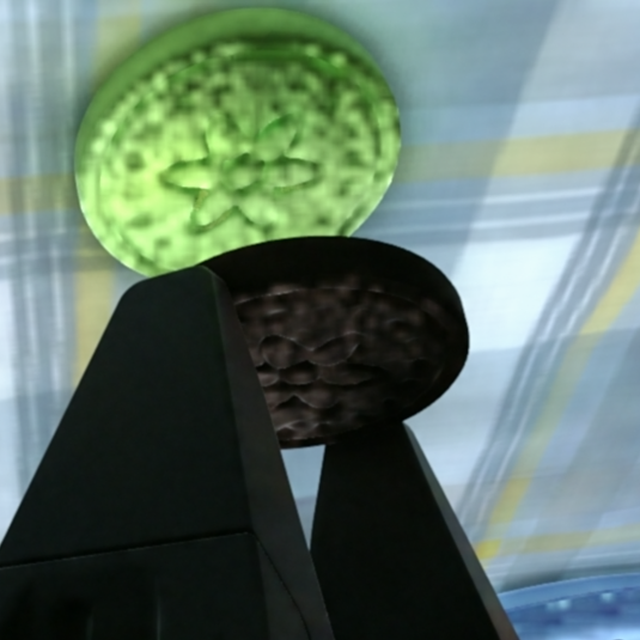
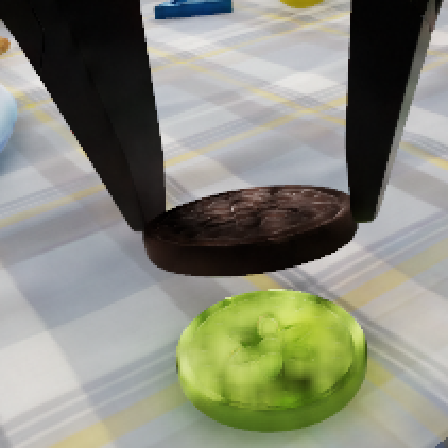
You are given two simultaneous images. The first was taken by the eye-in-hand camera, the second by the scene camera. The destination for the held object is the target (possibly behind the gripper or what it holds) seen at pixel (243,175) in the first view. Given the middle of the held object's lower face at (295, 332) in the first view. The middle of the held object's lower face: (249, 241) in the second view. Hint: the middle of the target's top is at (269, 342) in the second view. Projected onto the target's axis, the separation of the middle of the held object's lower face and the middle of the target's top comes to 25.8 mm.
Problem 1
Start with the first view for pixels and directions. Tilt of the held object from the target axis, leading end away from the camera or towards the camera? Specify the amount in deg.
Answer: towards, 11°

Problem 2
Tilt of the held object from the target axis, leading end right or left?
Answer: right

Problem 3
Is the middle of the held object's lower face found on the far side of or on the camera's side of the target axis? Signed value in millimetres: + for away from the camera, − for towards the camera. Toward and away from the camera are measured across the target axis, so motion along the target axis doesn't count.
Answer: 3.8

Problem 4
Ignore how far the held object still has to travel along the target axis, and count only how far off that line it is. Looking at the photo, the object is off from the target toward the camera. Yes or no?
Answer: No
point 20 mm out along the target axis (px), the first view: (278, 279)
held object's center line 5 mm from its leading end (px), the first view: (301, 368)
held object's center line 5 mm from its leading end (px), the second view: (246, 218)
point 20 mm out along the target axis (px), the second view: (265, 269)
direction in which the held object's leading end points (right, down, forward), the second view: [0.17, 0.89, 0.43]
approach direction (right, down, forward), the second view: [0.11, 0.78, 0.61]
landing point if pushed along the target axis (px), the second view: (255, 337)
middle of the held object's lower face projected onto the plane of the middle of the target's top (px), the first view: (250, 195)

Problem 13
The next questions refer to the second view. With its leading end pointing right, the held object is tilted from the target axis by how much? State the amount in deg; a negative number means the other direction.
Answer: 4

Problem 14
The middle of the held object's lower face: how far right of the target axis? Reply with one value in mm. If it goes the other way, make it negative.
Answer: -3.1

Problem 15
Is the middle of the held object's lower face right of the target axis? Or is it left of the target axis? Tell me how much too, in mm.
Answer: left, 3.1 mm
